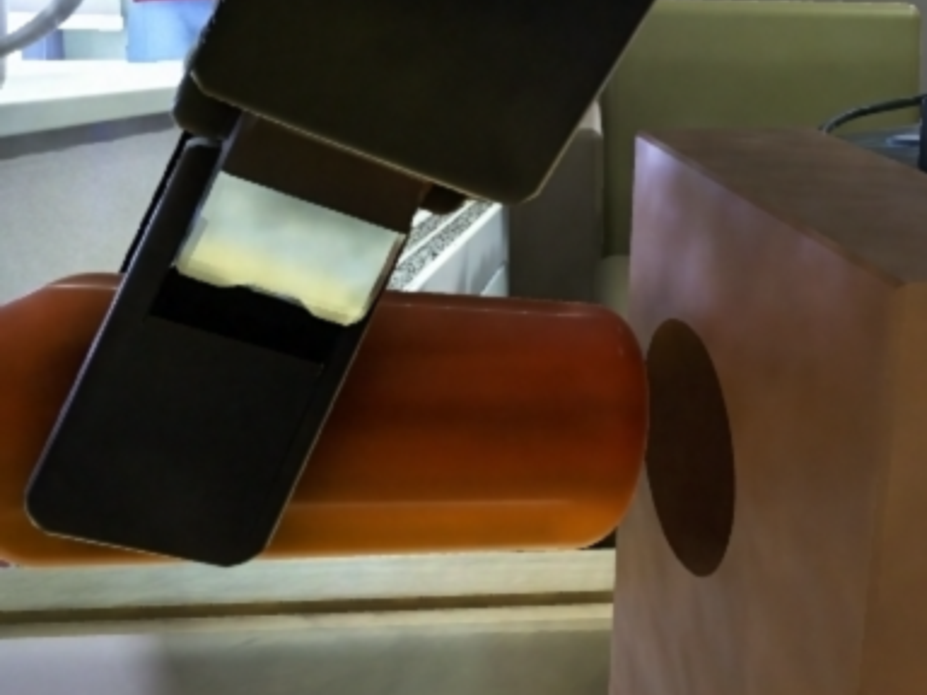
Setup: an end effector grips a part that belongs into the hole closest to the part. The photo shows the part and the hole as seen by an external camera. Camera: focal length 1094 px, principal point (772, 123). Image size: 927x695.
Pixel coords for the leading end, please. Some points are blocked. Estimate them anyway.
(617, 422)

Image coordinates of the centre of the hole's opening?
(683, 444)

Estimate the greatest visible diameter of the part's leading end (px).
215 px

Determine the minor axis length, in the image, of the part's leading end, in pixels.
74 px

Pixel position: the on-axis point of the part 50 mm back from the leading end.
(187, 410)

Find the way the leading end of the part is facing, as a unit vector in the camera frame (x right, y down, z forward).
[0.88, 0.15, 0.45]

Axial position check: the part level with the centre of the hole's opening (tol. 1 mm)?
no

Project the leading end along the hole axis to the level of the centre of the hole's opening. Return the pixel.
(669, 414)

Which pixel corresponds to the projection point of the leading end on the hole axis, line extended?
(630, 452)

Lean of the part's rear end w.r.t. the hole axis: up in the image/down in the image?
up

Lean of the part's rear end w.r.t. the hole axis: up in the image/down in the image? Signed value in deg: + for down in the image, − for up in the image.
-9

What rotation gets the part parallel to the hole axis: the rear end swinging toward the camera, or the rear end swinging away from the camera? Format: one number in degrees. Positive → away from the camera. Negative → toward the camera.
3

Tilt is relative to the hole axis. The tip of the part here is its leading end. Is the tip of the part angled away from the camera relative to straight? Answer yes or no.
yes

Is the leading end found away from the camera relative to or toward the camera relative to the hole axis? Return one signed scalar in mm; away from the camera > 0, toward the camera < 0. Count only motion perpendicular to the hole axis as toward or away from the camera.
4
